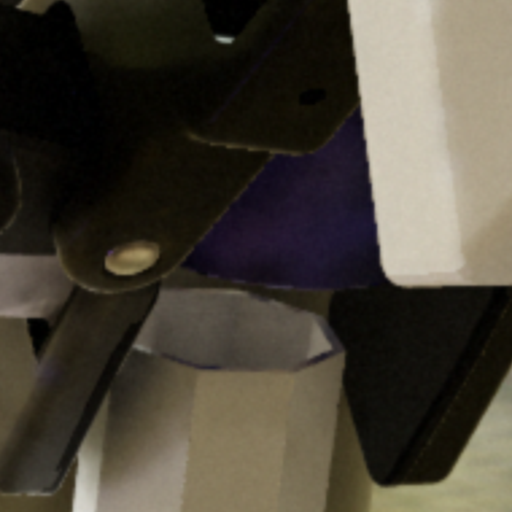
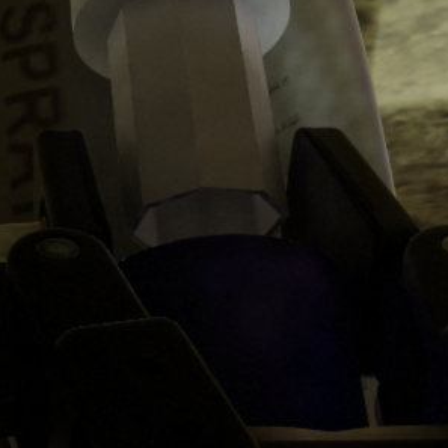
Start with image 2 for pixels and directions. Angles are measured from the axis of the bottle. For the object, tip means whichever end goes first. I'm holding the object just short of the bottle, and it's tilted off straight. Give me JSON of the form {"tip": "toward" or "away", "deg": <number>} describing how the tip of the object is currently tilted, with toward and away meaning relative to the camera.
{"tip": "away", "deg": 5}
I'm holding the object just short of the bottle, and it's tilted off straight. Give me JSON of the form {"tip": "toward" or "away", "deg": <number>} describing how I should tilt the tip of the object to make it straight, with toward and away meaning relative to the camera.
{"tip": "toward", "deg": 5}
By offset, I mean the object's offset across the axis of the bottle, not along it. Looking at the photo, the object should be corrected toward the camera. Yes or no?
No
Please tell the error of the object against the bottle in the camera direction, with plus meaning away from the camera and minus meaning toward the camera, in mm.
-2 mm
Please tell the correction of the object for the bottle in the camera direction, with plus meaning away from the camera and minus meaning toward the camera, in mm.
+2 mm
